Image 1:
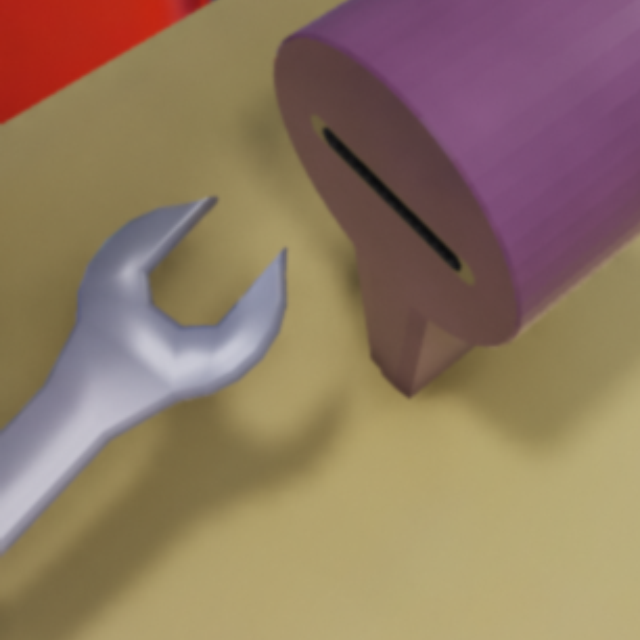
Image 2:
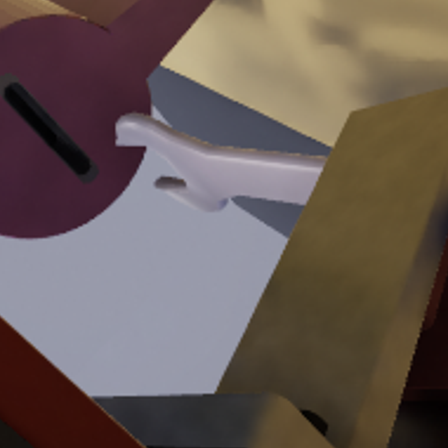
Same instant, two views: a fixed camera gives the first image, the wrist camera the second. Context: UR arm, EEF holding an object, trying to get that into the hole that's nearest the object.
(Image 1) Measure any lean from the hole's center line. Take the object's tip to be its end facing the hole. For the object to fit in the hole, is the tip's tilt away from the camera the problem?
No
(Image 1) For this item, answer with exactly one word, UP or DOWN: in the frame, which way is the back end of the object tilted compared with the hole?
DOWN
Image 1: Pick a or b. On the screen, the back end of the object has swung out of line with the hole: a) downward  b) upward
a
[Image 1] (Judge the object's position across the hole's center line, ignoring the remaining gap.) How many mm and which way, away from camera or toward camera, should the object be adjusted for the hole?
15.0 mm toward the camera.
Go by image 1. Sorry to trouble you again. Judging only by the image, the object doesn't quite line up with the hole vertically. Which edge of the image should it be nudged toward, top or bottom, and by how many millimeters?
Bottom, 9.1 mm
